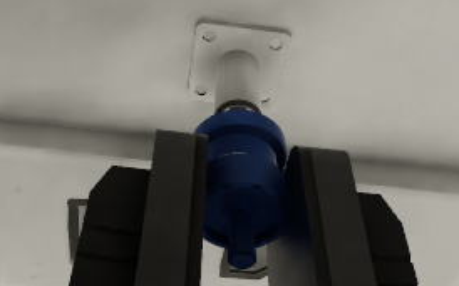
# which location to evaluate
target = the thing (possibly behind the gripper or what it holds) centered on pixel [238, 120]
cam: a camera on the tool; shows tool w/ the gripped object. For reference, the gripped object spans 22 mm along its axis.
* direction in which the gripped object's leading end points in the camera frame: [0.00, -0.72, 0.69]
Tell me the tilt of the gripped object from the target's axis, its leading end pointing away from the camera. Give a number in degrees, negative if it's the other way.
1
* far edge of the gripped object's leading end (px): [238, 180]
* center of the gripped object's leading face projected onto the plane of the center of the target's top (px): [237, 86]
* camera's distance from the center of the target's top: 11.4 cm
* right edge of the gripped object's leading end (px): [286, 144]
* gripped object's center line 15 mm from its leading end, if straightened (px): [238, 220]
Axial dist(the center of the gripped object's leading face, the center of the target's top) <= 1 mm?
no
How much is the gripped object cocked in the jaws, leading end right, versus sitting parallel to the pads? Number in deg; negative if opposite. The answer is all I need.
0
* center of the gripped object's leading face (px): [237, 145]
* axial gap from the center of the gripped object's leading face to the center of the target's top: 14.5 mm
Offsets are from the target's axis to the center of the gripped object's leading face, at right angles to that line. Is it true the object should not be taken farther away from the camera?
No
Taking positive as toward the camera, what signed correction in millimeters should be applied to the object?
-7.2 mm
